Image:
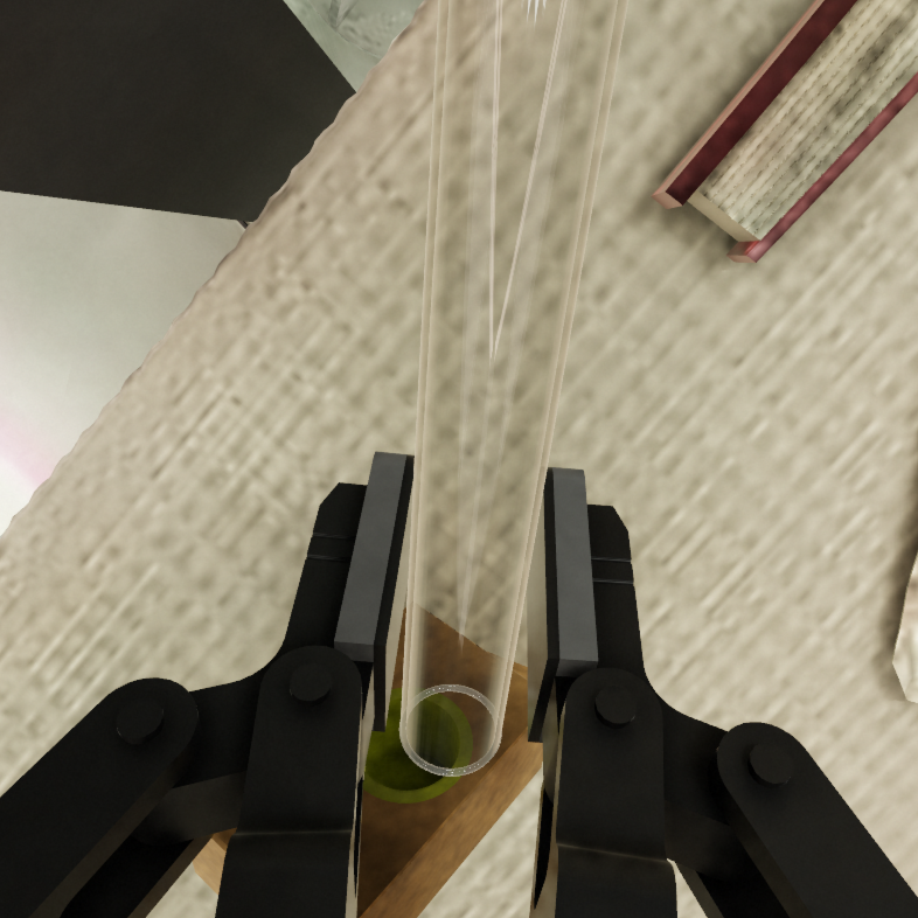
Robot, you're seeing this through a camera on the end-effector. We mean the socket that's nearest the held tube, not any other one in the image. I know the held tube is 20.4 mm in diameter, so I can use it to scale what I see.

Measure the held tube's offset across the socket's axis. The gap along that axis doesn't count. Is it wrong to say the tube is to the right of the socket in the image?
No

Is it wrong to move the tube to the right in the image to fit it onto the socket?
Yes

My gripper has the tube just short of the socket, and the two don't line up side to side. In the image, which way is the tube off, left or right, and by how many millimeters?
Right, 8 mm

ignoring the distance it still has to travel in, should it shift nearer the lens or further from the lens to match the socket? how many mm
further from the lens, 2 mm

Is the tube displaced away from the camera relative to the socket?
No
